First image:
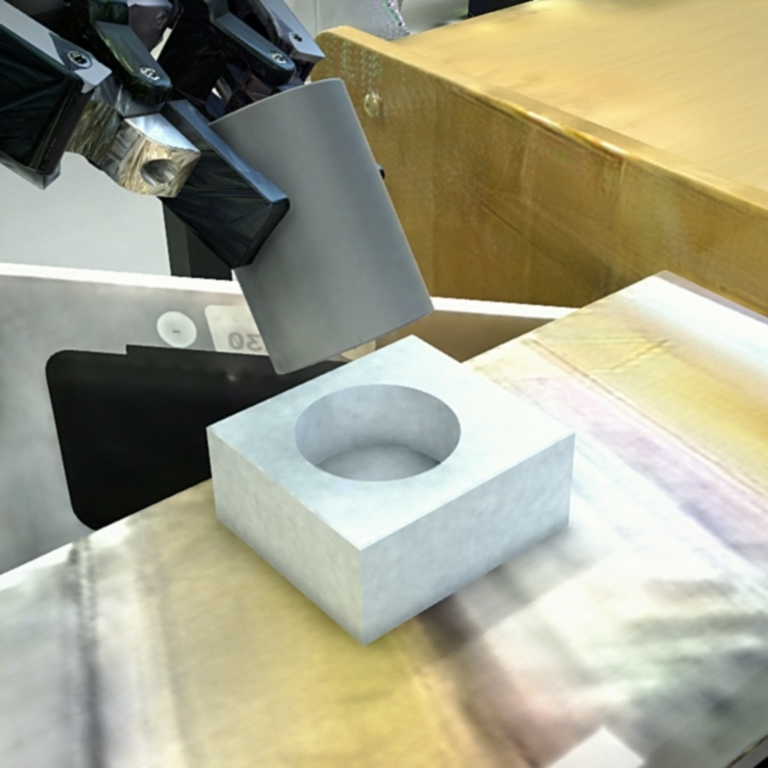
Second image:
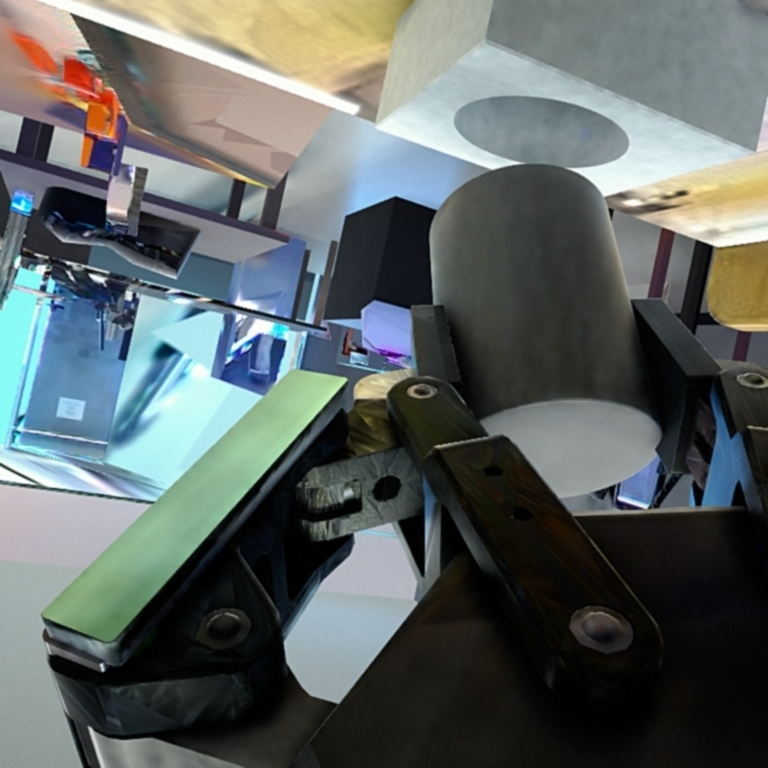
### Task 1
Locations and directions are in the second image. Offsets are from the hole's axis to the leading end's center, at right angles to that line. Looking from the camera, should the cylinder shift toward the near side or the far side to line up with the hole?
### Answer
Far side
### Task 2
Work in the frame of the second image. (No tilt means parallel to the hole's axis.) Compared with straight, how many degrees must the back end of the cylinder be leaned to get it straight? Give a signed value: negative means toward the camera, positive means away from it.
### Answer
+31°
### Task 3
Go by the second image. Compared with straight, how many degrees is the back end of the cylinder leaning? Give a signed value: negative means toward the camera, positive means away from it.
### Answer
-31°
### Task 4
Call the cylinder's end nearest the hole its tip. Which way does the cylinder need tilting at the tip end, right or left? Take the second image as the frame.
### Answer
Right
